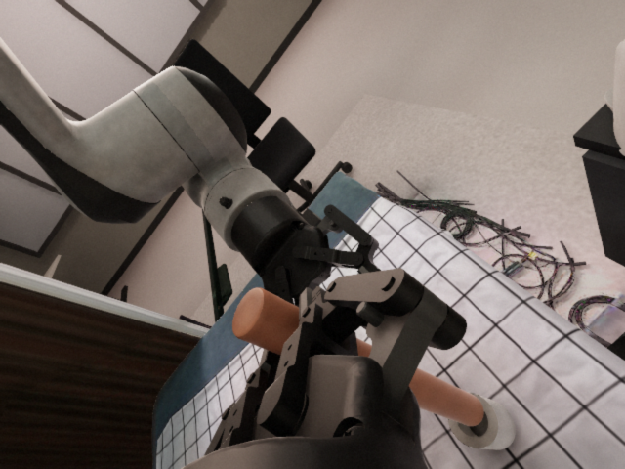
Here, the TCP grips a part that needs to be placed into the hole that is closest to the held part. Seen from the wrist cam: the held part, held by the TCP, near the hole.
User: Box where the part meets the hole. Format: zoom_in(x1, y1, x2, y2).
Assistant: zoom_in(400, 359, 510, 469)
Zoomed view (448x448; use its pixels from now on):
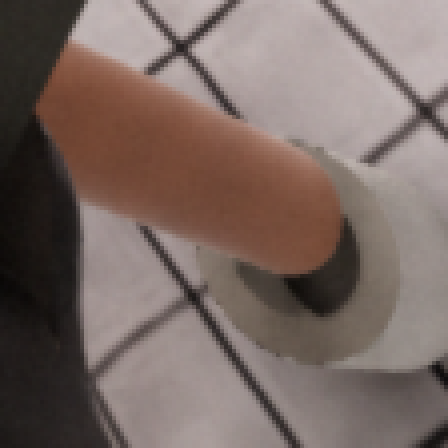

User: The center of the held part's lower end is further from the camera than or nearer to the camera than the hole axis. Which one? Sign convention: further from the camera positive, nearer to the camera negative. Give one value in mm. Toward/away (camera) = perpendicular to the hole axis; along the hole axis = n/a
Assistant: 0.8

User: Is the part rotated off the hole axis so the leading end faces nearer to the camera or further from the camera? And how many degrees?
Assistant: 5° nearer

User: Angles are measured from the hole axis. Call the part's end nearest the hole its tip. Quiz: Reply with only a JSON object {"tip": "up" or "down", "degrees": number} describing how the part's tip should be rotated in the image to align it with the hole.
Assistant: {"tip": "up", "degrees": 4}

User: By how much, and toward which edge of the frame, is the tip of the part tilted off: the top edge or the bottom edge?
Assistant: 4° toward the bottom edge
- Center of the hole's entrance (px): (290, 245)
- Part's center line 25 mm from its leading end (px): (230, 184)
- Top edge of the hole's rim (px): (292, 177)
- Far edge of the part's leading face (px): (224, 194)
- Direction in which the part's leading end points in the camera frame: [0.70, 0.49, 0.52]
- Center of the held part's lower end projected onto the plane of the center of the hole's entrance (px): (287, 209)
